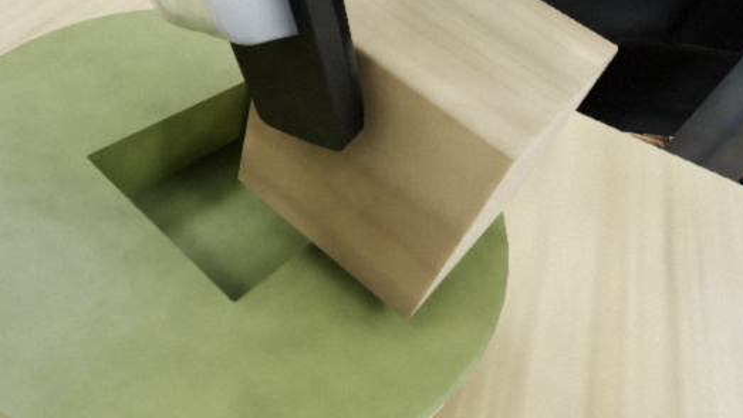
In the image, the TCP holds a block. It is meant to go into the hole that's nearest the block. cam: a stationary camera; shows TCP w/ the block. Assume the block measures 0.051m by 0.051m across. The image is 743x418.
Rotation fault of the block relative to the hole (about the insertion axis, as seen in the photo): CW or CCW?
CCW
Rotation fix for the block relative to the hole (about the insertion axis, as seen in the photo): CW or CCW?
CW
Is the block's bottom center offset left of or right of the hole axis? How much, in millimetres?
right, 34.8 mm
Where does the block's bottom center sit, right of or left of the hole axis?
right
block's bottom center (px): (381, 192)
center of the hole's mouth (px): (242, 173)
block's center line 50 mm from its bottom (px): (458, 23)
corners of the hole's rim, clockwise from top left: (85, 156), (247, 79), (381, 188), (234, 303)
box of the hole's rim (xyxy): [85, 79, 381, 303]
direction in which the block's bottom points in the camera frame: [-0.25, 0.65, 0.72]
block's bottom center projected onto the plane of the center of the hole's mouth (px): (375, 205)
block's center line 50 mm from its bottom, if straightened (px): (456, 23)
